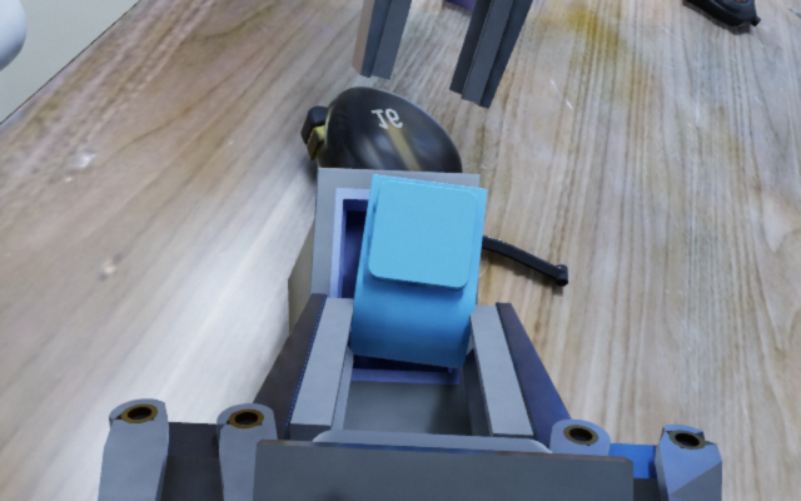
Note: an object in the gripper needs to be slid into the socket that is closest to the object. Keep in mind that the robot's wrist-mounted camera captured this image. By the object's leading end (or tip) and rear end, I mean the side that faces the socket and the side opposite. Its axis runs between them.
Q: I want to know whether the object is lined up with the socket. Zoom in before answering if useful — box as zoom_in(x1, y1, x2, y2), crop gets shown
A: zoom_in(300, 130, 640, 470)
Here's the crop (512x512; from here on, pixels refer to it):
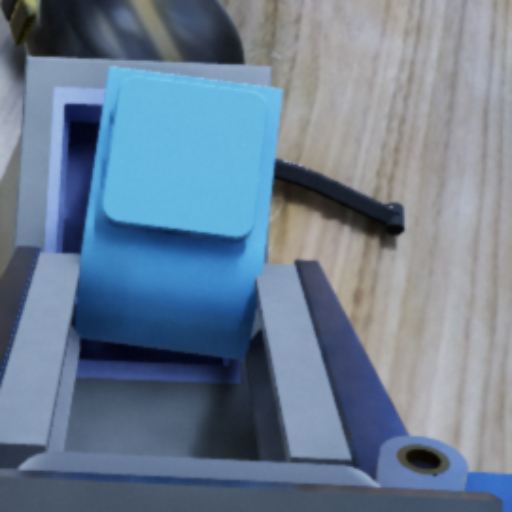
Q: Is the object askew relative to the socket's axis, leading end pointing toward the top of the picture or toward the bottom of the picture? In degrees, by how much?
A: 1° down
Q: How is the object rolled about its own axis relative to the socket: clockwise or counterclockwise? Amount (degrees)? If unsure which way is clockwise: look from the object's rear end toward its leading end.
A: 5° clockwise
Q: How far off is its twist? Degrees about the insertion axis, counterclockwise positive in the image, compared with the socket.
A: -5
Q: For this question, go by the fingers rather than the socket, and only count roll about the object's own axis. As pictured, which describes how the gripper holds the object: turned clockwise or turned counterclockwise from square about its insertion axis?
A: It's held turned clockwise from square.
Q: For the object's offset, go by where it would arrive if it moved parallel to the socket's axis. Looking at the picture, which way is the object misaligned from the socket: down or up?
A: Up
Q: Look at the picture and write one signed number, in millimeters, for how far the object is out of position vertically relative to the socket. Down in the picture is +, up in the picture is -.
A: -1.1 mm
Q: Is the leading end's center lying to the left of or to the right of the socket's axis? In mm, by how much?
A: 5.9 mm right
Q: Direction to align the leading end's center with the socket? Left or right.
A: left
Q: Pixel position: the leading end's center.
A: (175, 225)
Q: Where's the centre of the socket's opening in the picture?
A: (144, 231)
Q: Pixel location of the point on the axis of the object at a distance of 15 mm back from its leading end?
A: (178, 210)
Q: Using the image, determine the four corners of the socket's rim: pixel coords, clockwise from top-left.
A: (64, 103), (235, 110), (229, 365), (49, 358)
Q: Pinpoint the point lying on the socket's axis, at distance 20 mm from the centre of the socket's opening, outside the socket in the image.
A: (144, 214)
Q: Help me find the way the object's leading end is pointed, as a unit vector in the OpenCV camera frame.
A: [-0.01, 0.22, 0.98]
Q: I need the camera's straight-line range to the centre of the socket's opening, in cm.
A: 20.4 cm
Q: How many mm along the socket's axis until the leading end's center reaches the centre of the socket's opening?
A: Hard to tell when looking along the axis: probably 0 to 7 mm. A side view would settle it.
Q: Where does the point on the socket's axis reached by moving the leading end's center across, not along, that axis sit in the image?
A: (144, 230)
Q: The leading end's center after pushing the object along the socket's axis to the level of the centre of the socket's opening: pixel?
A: (175, 225)
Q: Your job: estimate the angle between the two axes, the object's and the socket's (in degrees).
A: 1
